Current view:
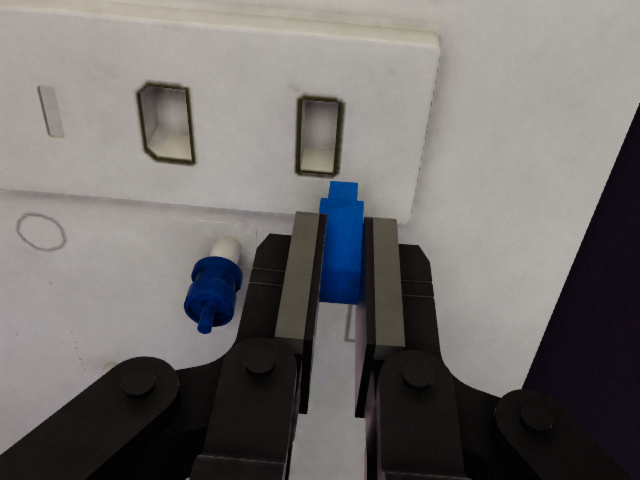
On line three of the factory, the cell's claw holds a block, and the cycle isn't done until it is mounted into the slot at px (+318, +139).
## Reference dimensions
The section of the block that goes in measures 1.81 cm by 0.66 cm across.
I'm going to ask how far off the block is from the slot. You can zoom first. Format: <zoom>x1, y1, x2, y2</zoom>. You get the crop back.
<zoom>200, 50, 540, 390</zoom>
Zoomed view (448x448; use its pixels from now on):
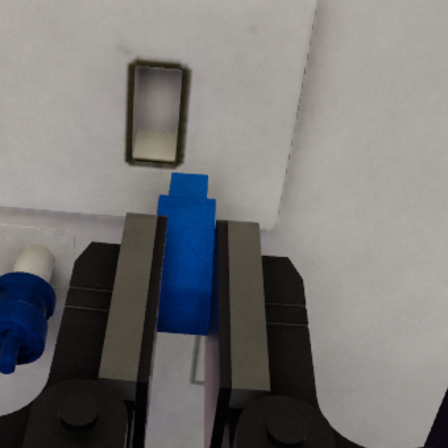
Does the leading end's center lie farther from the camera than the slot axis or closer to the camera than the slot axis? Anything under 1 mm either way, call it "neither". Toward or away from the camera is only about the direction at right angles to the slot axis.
farther
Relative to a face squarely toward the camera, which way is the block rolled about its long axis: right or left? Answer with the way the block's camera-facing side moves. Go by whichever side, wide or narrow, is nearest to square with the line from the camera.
left
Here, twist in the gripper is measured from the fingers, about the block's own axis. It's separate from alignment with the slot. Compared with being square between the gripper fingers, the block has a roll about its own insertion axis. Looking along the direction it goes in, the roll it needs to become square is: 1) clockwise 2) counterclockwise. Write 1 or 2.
1
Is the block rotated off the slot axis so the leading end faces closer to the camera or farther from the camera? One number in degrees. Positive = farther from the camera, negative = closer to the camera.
0
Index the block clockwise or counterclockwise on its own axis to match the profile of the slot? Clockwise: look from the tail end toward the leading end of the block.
clockwise
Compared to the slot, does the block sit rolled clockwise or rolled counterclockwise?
counterclockwise
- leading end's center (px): [188, 213]
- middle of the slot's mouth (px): [155, 117]
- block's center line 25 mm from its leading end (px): [181, 309]
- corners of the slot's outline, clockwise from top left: [134, 65], [182, 69], [175, 164], [130, 161]
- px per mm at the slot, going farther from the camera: 4.7
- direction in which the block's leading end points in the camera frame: [0.07, -0.64, 0.76]
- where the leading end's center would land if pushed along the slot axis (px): [191, 172]
